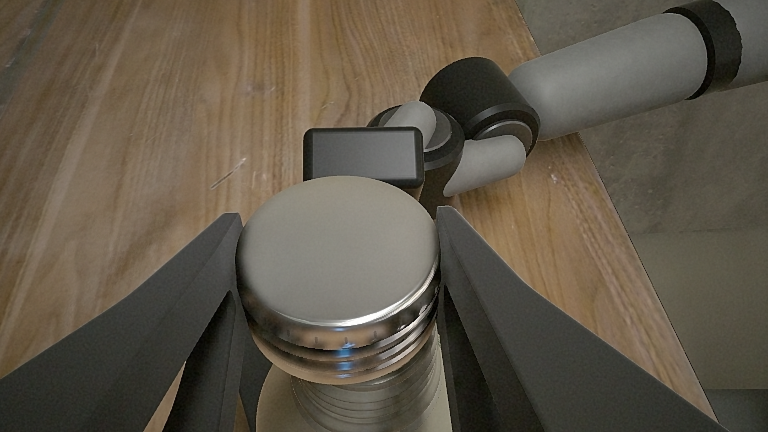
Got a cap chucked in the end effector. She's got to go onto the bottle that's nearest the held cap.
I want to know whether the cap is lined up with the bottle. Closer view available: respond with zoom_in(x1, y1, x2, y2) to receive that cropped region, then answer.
zoom_in(170, 140, 460, 430)
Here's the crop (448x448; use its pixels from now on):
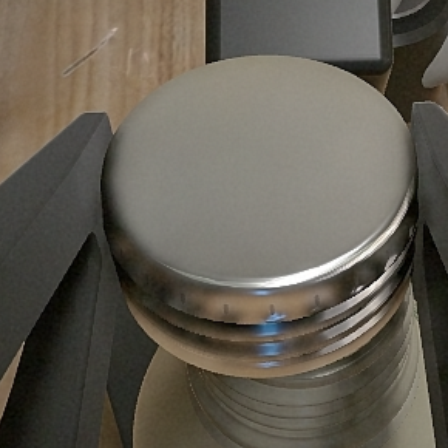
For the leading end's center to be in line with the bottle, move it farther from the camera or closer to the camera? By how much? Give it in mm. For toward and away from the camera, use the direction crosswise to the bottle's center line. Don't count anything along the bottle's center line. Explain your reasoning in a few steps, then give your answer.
Leading end at (267, 242), bottle at (299, 275)
Gap along the axis ≈ 16.2 mm
Pushed straight on, it lands at (273, 304)
Its miss has a component of 27.5 px closer to the camera
Scale that way ≈ 6.0 px/mm
Offset = 27.5 / 6.0 = 4.6 mm
Answer: Farther, 4.6 mm
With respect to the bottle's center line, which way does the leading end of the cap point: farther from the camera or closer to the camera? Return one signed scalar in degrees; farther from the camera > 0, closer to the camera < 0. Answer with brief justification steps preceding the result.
If it were straight, the cap would be seen about 34° from end-on
It's seen about 37° from end-on
Its back end leans 37 - 34 = 3° farther from the camera, so its leading end points closer to the camera
Answer: -3
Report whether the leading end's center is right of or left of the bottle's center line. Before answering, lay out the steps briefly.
Leading end at (267, 242), bottle at (299, 275)
Gap along the axis ≈ 16.2 mm
Pushed straight on, it lands at (273, 304)
Its miss has a component of 28.0 px left
Scale that way ≈ 6.85 px/mm
Offset = 28.0 / 6.85 = 4.1 mm
Answer: Left
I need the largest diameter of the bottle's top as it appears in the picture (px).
225 px
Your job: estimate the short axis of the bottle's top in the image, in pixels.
195 px
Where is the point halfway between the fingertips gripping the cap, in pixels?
(263, 144)
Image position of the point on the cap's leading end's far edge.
(262, 136)
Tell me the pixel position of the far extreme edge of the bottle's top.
(292, 185)
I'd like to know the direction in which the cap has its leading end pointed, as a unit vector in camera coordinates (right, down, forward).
[0.00, 0.70, 0.71]
